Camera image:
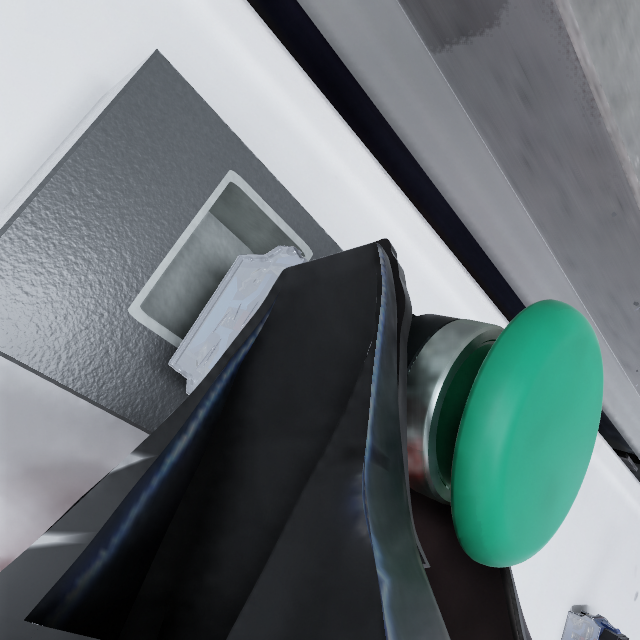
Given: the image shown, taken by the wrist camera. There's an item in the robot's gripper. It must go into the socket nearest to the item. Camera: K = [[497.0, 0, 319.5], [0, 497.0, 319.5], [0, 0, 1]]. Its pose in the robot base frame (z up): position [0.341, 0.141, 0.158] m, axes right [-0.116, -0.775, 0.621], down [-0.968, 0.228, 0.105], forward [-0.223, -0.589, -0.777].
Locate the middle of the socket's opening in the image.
(231, 278)
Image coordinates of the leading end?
(245, 338)
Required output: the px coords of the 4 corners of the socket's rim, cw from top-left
(231, 178), (306, 254), (231, 373), (137, 308)
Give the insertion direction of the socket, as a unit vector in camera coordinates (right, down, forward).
[-0.62, -0.10, 0.78]
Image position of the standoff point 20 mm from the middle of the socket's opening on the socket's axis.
(274, 282)
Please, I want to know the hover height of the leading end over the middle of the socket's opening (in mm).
9.4
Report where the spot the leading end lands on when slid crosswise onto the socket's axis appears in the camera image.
(250, 280)
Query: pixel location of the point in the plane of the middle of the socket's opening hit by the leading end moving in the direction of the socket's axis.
(227, 333)
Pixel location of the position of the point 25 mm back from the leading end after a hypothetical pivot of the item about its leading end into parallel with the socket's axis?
(307, 354)
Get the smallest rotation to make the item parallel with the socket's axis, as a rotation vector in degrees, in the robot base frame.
[-3, 4, 0]
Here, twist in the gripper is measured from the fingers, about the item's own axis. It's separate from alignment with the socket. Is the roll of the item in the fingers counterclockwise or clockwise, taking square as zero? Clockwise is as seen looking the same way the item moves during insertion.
counterclockwise
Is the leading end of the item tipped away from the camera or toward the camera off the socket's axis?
toward
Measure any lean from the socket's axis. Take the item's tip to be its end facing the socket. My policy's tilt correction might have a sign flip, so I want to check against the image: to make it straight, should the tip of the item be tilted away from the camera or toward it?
The tip should be tilted away from the camera.
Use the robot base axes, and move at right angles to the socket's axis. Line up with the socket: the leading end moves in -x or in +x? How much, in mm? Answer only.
13.6 mm +x
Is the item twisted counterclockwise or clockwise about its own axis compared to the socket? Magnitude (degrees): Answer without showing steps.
1 degree counterclockwise
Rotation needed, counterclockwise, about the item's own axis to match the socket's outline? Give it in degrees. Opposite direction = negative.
-1
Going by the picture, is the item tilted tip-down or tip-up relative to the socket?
tip-up
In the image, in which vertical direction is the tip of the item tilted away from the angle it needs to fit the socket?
Up
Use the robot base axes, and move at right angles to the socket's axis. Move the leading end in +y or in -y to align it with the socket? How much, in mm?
3.7 mm -y
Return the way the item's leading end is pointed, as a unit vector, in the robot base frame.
[0.07, 0.06, -1.00]
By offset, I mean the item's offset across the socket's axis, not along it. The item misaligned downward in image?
Yes
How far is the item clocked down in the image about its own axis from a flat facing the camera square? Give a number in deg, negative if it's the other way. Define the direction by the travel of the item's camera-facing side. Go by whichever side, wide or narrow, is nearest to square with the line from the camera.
-16
